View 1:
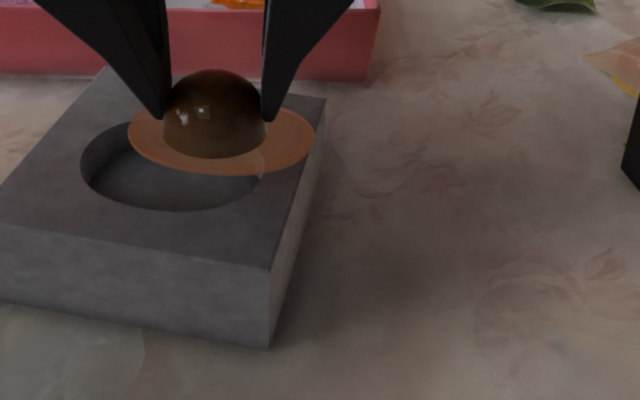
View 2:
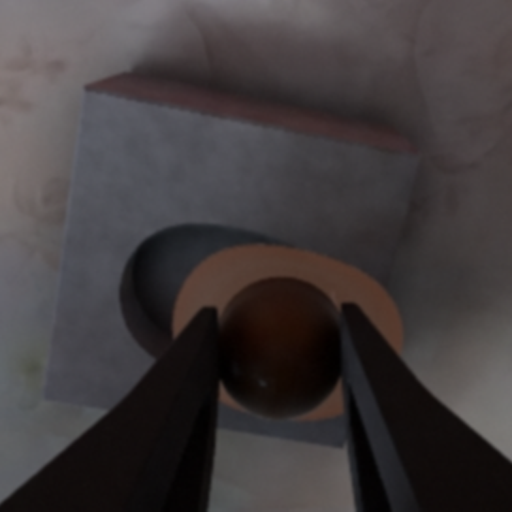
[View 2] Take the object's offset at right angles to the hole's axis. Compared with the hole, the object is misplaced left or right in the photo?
Right
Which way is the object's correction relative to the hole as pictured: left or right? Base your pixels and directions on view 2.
Left
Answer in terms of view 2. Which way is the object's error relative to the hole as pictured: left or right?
Right
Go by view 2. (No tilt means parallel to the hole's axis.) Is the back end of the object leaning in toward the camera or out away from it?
toward
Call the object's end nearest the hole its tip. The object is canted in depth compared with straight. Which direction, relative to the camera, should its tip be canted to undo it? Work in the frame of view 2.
Toward the camera
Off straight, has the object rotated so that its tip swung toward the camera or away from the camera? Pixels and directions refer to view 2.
Away from the camera
